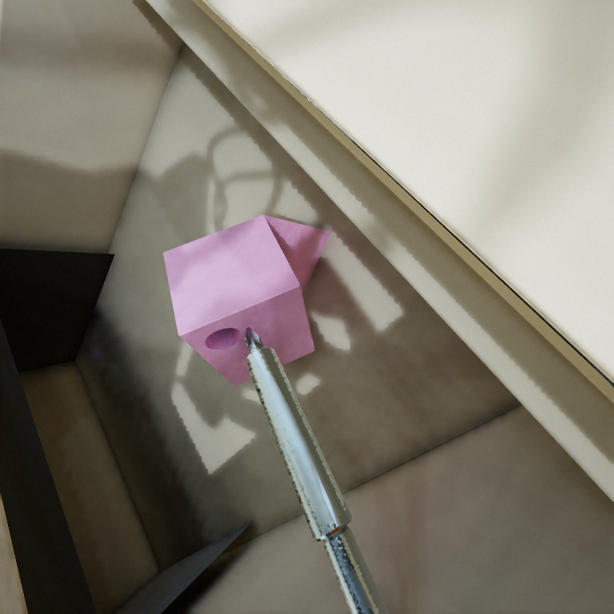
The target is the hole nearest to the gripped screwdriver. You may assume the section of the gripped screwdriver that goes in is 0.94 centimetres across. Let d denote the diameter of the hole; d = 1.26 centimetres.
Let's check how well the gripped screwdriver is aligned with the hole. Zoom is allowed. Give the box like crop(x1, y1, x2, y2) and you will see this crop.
crop(180, 240, 350, 410)
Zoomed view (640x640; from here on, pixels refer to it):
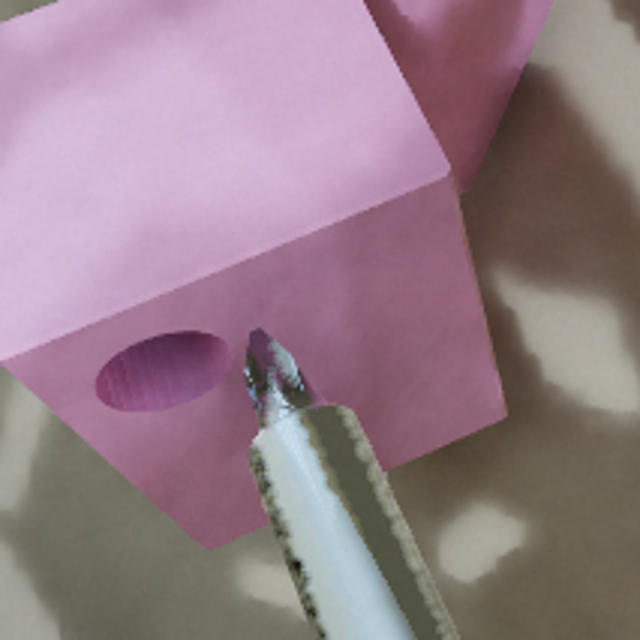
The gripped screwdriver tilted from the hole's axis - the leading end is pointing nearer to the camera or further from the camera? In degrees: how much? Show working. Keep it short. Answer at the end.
Leading end at (256, 331)
20 mm back along its center line: (341, 530)
If it were straight, that would be at (329, 537)
The difference has a component of 2.0 px nearer to the camera
At about 5.01 px/mm, that's 2.0 / 5.01 = 0.4 mm
Its rear end leans asin(0.4 / 20) = 1° that way, so its leading end points further from the camera
Answer: 1° further
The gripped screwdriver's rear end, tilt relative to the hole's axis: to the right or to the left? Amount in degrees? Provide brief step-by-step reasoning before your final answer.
Leading end at (256, 331)
20 mm back along its center line: (341, 530)
If it were straight, that would be at (329, 537)
The difference has a component of 13.2 px to the right
At about 13.3 px/mm, that's 13.2 / 13.3 = 1.0 mm
Its rear end leans asin(1.0 / 20) = 3° that way, so its leading end points to the left
Answer: 3° right
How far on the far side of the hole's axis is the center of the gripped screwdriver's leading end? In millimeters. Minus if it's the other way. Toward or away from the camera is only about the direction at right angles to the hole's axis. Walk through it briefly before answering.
Leading end at (256, 331), hole at (165, 373)
Gap along the axis ≈ 3.9 mm
Pushed straight in, it lands at (244, 296)
Its miss has a component of 48.9 px nearer to the camera
Scale that way ≈ 6.11 px/mm
Offset = 48.9 / 6.11 = 8.0 mm
Answer: -8.0
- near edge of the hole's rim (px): (151, 337)
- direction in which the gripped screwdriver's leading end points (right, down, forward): [-0.44, -0.72, 0.53]
